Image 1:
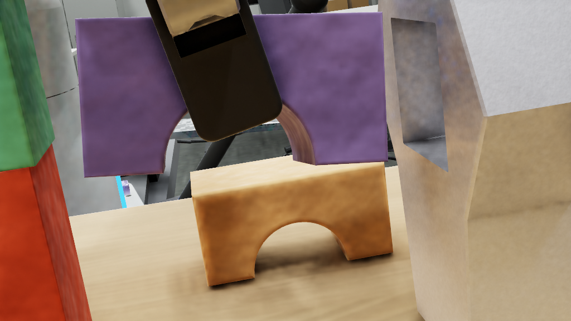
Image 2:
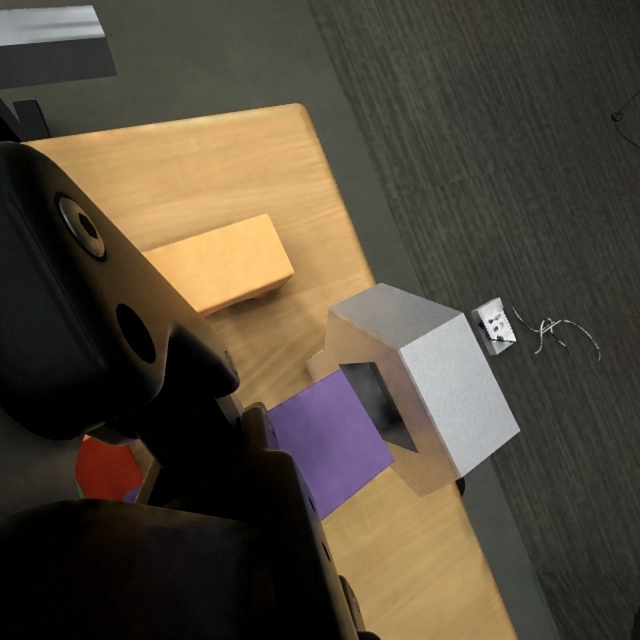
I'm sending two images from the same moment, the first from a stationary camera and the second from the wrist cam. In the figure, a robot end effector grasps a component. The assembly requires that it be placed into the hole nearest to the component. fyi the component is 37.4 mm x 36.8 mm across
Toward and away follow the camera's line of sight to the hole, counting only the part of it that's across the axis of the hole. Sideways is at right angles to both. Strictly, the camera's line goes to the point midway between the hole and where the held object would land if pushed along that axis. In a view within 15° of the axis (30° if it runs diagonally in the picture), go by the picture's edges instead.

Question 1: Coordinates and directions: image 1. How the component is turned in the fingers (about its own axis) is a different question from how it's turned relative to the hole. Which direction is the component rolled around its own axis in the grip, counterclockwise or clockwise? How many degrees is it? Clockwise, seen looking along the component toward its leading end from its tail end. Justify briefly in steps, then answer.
Across its leading end, its midline runs from [364, 22] to [369, 159]
Square in the fingers, that would run from [368, 21] to [365, 156]
So it's rolled about 14° counterclockwise
Answer: Counterclockwise, 14 degrees
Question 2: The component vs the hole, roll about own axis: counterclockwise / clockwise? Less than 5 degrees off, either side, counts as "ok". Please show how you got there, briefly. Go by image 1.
Across its leading end, its midline runs from [364, 22] to [369, 159]
Matched to the hole, that would run from [367, 21] to [366, 157]
So it's rolled about 11° counterclockwise
Answer: Counterclockwise
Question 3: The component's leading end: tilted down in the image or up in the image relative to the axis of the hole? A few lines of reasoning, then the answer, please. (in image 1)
Leading end at [367, 91]
50 mm back along its center line: [182, 98]
If it were straight, that would be at [185, 120]
The difference has a component of 22.8 px up in the image
At about 3.79 px/mm, that's 22.8 / 3.79 = 6.0 mm
Its tail end leans asin(6.0 / 50) = 7° that way, so its leading end points down in the image
Answer: Down
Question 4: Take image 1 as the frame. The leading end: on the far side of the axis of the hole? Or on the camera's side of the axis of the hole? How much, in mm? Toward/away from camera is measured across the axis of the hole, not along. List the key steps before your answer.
Image 1: leading end at [367, 91], hole at [417, 90]
Image 2: leading end at [347, 419], hole at [373, 403]
Let g be the gap along the axis, d the offset away from image 1's camera, and s the offset downward in image 1
s ≈ -2.0 mm
In image 1 it looks 13.5 mm out along the axis: 0.95 g + 0.3 d = 13.5
In image 2 it looks -0.3 mm across the axis (down is positive): -0.99 d - 0.12 s = -0.3
Solving: g = 14.0 mm, d = 0.5 mm
Answer: Far side, 0.5 mm
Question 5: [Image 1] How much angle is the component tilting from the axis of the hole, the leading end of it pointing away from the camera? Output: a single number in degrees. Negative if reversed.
1
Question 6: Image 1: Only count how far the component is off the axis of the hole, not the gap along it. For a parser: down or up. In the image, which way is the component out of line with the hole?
up
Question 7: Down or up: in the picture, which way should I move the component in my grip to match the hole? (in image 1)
down
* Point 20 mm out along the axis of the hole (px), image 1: [347, 101]
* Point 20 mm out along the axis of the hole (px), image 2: [334, 428]
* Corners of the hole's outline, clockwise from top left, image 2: [338, 364], [374, 361], [419, 454], [372, 435]
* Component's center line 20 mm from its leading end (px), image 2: [306, 446]
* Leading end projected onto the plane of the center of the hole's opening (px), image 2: [374, 402]
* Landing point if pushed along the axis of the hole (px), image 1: [415, 83]
